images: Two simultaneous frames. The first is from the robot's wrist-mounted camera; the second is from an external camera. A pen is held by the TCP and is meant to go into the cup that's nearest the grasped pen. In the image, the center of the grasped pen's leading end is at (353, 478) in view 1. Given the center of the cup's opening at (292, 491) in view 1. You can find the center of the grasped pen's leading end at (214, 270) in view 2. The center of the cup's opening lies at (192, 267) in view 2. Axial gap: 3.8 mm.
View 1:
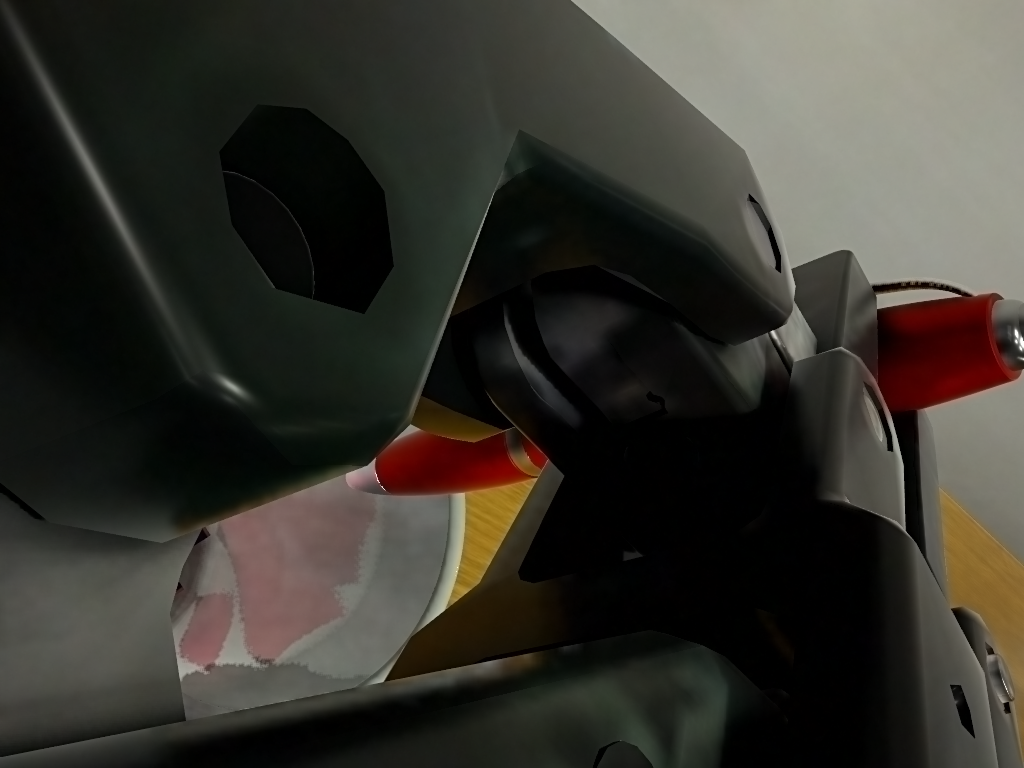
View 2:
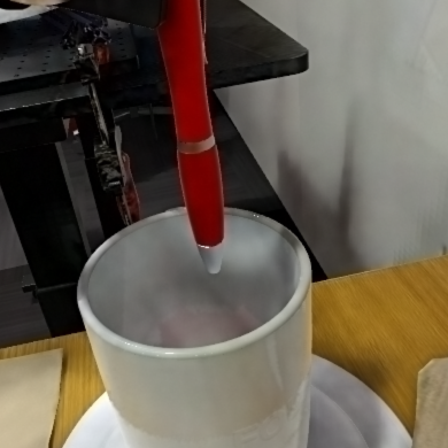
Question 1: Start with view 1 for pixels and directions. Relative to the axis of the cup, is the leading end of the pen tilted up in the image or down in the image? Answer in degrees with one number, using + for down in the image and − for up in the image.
-0.9

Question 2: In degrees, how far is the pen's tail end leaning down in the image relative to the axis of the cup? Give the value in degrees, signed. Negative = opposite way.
0.9
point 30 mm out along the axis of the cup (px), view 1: (381, 469)
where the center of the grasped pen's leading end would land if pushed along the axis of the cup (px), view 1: (343, 480)
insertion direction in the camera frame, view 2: [0.13, 0.86, 0.50]

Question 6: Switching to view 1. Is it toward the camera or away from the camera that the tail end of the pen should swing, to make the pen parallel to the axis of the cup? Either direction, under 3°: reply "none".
none
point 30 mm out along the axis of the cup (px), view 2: (181, 200)
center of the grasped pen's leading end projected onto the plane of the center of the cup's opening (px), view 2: (215, 278)
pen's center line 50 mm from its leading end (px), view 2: (196, 148)

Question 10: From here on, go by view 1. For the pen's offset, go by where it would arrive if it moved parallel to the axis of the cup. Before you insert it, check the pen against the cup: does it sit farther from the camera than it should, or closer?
Farther
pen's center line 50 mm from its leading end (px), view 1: (526, 440)
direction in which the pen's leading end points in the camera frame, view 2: [0.14, 0.85, 0.51]

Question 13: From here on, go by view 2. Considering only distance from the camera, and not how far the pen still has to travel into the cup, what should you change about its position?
Move it farther from the camera
